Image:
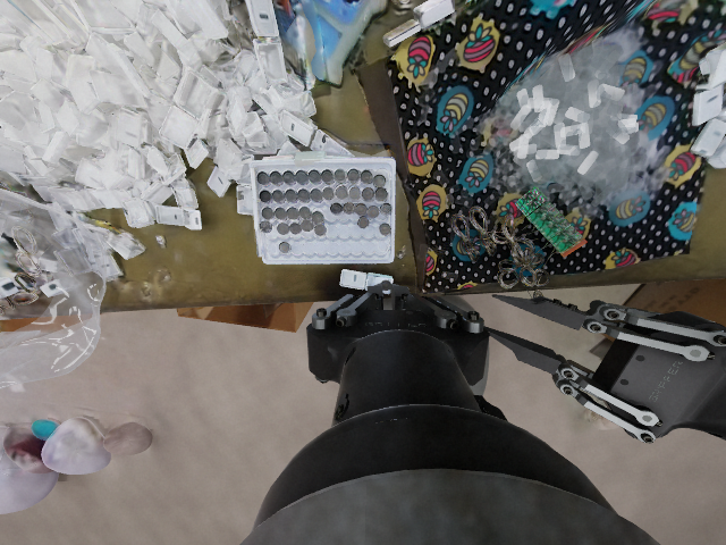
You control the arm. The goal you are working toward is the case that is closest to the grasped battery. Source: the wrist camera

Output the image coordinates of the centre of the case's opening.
[379, 284]
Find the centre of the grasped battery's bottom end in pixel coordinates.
[385, 284]
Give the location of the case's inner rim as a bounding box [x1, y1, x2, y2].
[366, 275, 391, 293]
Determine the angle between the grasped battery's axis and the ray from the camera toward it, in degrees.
26°
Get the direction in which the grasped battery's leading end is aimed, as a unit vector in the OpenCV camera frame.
[0.05, -0.39, 0.92]
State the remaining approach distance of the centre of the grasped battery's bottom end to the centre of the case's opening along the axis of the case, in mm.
Unclear from this far: roughly 4 to 29 mm. A closer look would settle it.
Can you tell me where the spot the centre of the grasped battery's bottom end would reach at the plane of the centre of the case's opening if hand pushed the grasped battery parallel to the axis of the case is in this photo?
[385, 281]
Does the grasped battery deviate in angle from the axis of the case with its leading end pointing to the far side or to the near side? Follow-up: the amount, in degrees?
Can't tell exactly from this view: somewhere between 37° to the near side and 41° to the far side. A closer look or another angle would help.
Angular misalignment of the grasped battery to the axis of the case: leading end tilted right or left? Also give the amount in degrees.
Can't tell exactly from this view: somewhere between 34° left and 44° right. A closer look or another angle would help.
